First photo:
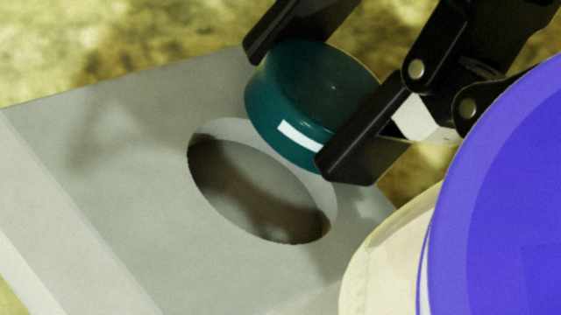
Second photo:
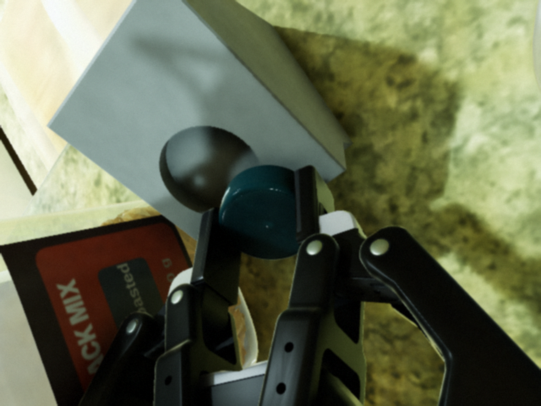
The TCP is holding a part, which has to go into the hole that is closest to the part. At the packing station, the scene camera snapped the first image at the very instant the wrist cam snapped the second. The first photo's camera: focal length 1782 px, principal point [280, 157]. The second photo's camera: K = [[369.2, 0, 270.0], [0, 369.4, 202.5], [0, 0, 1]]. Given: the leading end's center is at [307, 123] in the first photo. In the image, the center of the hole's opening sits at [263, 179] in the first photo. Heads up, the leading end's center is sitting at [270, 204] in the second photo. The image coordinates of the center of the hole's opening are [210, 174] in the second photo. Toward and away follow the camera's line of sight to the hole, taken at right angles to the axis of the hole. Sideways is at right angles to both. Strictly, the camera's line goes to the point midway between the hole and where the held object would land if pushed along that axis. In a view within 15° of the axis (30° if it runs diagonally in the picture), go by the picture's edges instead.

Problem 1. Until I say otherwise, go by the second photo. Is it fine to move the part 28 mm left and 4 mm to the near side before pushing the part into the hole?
Yes. It's already straight, so go ahead.
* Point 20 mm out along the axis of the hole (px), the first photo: [297, 129]
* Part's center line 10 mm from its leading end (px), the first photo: [325, 98]
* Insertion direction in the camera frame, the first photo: [-0.45, 0.66, 0.60]
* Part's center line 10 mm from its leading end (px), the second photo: [268, 219]
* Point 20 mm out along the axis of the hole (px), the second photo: [198, 201]
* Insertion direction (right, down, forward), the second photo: [0.10, -0.58, 0.81]
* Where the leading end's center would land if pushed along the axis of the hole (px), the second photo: [271, 200]
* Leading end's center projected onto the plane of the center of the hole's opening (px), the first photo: [302, 130]
